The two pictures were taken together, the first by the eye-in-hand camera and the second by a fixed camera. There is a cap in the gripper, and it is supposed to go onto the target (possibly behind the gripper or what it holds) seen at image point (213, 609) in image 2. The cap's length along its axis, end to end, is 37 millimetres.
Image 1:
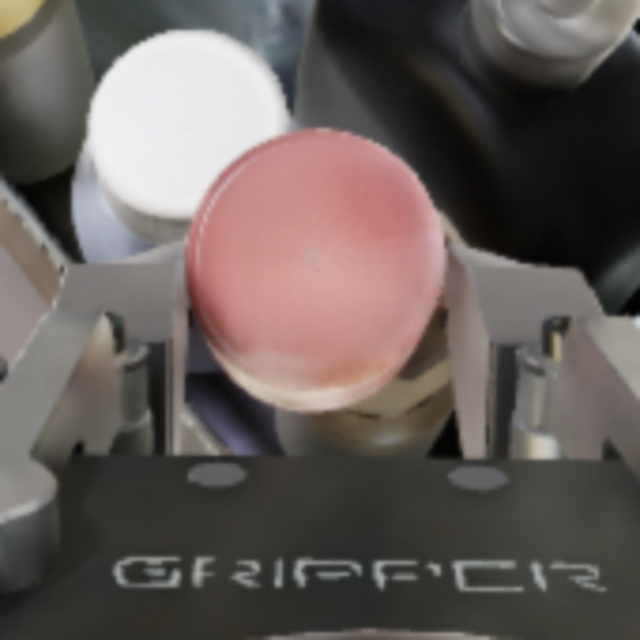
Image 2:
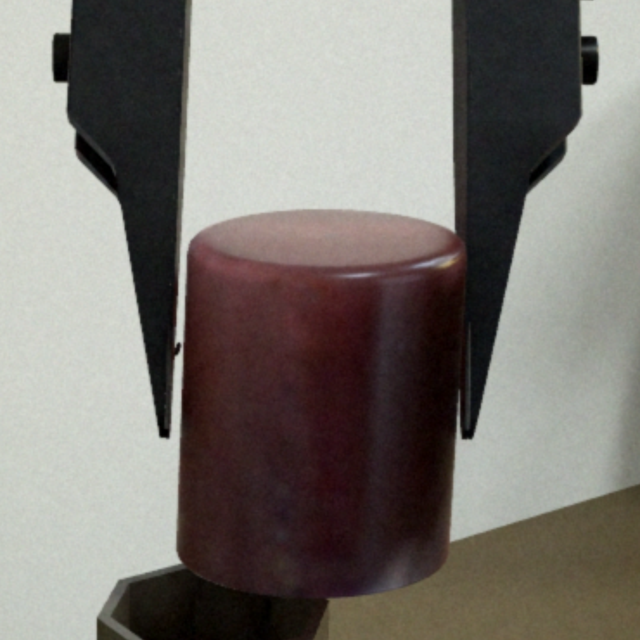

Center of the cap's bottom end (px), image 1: (313, 296)
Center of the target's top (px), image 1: (391, 287)
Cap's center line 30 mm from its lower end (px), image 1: (320, 262)
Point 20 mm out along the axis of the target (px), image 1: (402, 252)
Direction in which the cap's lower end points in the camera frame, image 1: [0.02, 0.23, 0.97]
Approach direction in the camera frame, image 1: [0.02, 0.32, 0.95]
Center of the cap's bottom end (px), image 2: (312, 552)
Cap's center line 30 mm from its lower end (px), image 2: (317, 295)
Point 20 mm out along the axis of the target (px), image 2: (215, 445)
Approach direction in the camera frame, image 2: [0.00, 0.93, 0.36]
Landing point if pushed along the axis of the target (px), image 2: (311, 600)
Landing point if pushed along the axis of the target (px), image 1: (311, 305)
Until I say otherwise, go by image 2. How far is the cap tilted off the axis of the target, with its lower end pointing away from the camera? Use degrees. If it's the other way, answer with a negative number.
-5
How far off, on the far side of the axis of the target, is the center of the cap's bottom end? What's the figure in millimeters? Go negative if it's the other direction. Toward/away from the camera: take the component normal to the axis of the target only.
+3
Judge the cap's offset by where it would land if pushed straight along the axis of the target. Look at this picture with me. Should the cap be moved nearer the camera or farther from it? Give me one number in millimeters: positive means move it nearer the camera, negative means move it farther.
+3 mm
